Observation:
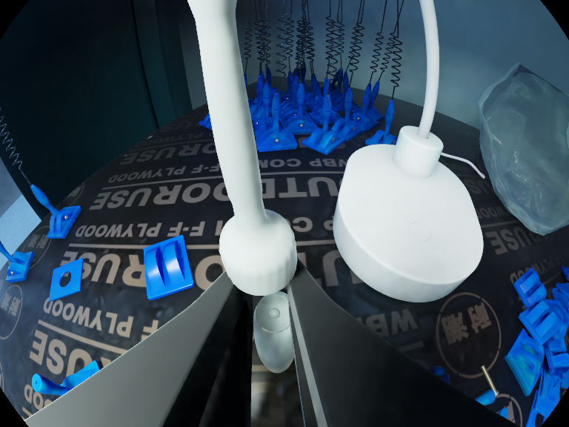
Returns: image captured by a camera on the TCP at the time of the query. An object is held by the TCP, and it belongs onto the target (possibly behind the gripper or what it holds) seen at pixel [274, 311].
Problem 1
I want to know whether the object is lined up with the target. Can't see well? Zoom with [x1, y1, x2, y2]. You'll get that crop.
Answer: [160, 150, 350, 340]
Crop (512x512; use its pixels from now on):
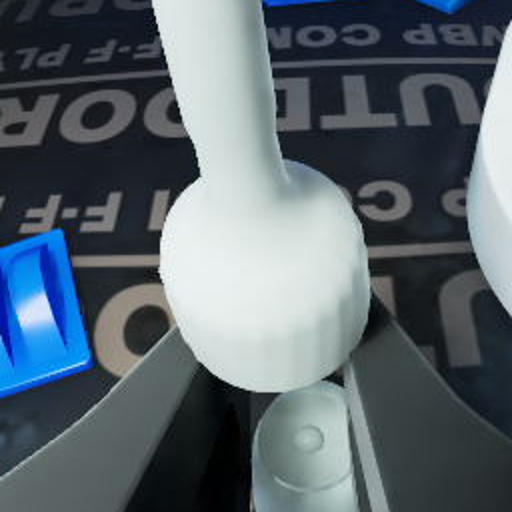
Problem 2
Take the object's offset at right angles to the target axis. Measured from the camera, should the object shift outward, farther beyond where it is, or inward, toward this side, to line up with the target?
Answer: Inward
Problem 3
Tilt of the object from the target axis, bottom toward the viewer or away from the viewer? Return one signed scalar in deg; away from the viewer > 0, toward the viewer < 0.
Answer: 4.7
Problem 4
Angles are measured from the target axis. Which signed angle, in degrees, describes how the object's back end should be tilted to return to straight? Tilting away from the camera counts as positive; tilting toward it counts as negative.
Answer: +4.7°
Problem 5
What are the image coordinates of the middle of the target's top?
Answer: [308, 435]
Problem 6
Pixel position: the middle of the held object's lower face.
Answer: [274, 304]
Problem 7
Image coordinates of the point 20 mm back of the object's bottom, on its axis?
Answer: [242, 171]
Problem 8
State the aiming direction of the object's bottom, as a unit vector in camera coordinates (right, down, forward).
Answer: [0.02, 0.63, 0.78]
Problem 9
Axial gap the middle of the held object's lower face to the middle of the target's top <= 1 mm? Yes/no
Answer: No
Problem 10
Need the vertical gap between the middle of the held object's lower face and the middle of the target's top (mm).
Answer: 26.2
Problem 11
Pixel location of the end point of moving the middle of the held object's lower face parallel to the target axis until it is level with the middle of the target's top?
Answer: [291, 407]
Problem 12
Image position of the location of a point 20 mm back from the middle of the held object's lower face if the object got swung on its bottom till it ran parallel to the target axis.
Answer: [250, 153]
